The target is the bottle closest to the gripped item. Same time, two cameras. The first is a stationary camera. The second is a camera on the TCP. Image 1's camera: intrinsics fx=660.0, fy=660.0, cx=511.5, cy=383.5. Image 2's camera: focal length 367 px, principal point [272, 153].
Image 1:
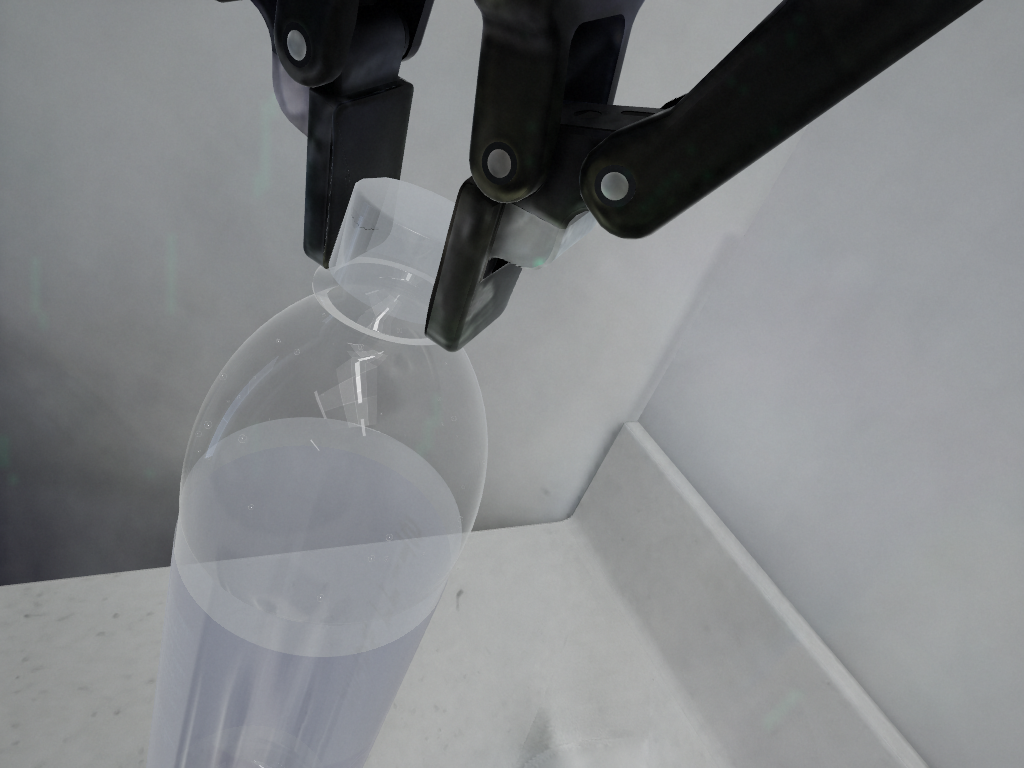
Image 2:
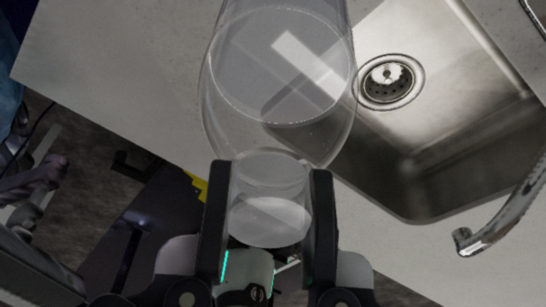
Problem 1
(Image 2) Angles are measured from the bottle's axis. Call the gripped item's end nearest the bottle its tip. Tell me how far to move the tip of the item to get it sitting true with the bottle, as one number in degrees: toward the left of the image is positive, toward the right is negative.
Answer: -3°

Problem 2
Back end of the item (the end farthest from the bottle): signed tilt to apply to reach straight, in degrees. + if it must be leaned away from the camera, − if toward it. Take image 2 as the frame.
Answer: 5°

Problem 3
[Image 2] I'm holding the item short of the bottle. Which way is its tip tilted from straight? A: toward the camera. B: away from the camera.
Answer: B

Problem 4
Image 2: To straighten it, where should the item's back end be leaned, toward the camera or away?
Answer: It should be leaned away from the camera.

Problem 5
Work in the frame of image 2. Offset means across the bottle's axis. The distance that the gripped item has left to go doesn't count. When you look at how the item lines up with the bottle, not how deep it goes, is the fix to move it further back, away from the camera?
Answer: Yes

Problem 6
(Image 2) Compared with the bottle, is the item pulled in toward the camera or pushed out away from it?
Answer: Pulled in

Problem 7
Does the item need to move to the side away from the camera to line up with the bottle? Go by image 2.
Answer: Yes
